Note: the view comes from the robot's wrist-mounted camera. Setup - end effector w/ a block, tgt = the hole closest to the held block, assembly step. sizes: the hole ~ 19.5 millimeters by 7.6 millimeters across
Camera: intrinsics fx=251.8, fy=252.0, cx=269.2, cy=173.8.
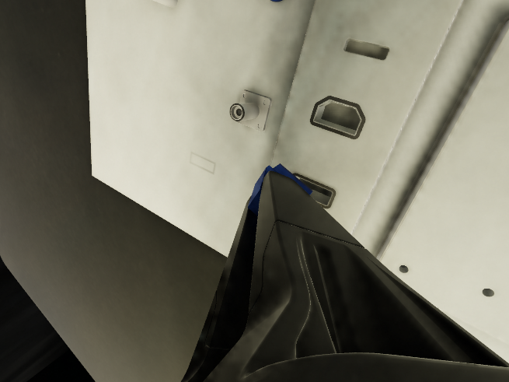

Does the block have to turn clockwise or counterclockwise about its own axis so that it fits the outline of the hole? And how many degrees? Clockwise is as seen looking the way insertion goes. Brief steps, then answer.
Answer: Across its leading end, its midline runs from (276,168) to (308,196)
Matched to the hole, that would run from (273,174) to (311,191)
So it's rolled about 18° clockwise
=> counterclockwise, 18°

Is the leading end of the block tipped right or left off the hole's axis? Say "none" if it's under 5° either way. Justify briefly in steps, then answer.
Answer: Leading end at (292,182)
10 mm back along its center line: (282,191)
If it were straight, that would be at (282,189)
The difference has a component of 0.6 px left
At about 2.39 px/mm, that's 0.6 / 2.39 = 0.3 mm
Its tail end leans asin(0.3 / 10) = 2° that way, so its leading end points right
=> none

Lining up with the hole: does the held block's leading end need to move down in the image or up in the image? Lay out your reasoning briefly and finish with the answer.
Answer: Leading end at (292,182), hole at (310,190)
Gap along the axis ≈ 16.8 mm
Pushed straight in, it lands at (304,172)
Its miss has a component of 17.5 px up in the image
Scale that way ≈ 1.96 px/mm
Offset = 17.5 / 1.96 = 8.9 mm
=> down

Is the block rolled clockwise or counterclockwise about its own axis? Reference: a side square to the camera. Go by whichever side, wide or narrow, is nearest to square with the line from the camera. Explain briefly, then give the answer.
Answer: Across its leading end, its midline runs from (276,168) to (308,196)
Square to the camera, that would run from (277,166) to (306,198)
So it's rolled about 9° counterclockwise
=> counterclockwise
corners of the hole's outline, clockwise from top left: (295,176), (332,192), (326,205), (290,189)
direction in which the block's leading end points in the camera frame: [0.46, -0.32, 0.83]
